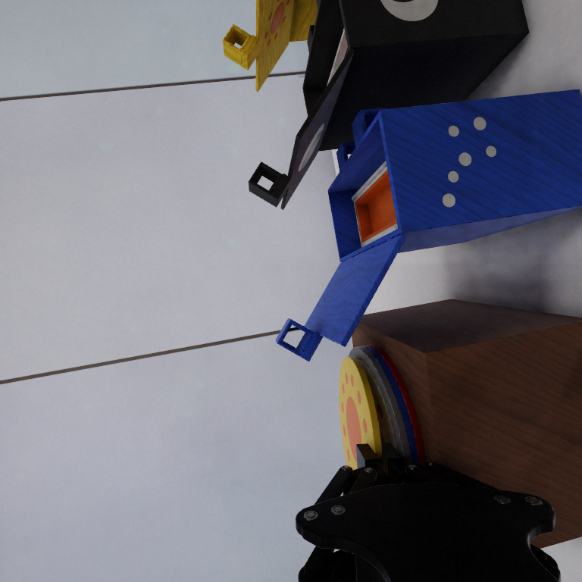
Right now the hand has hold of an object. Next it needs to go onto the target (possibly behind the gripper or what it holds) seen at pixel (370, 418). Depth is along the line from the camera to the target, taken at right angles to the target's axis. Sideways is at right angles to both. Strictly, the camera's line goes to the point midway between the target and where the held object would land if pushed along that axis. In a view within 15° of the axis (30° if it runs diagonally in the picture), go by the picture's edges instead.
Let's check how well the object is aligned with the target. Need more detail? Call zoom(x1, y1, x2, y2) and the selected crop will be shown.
zoom(160, 242, 500, 582)
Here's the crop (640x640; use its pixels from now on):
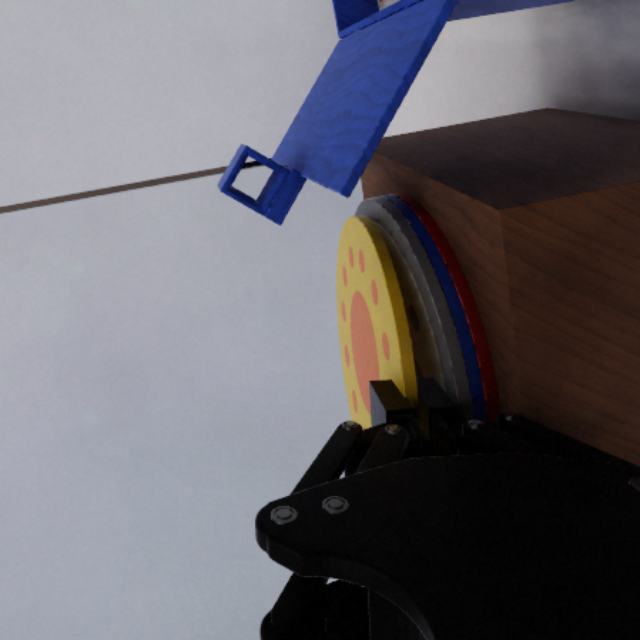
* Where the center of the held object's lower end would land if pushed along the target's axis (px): [395, 346]
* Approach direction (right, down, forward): [0.98, -0.16, 0.12]
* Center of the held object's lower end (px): [375, 350]
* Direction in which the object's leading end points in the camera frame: [1.00, -0.04, 0.06]
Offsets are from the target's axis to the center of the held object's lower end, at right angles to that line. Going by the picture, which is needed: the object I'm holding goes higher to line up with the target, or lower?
higher
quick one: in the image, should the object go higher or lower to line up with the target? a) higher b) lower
a
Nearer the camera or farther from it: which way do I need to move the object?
Nearer the camera.
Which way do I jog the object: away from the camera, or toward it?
toward
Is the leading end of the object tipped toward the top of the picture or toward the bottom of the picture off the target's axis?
Down
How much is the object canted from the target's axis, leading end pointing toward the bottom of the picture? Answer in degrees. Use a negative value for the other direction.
8
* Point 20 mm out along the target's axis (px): [340, 344]
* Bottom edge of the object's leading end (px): [397, 508]
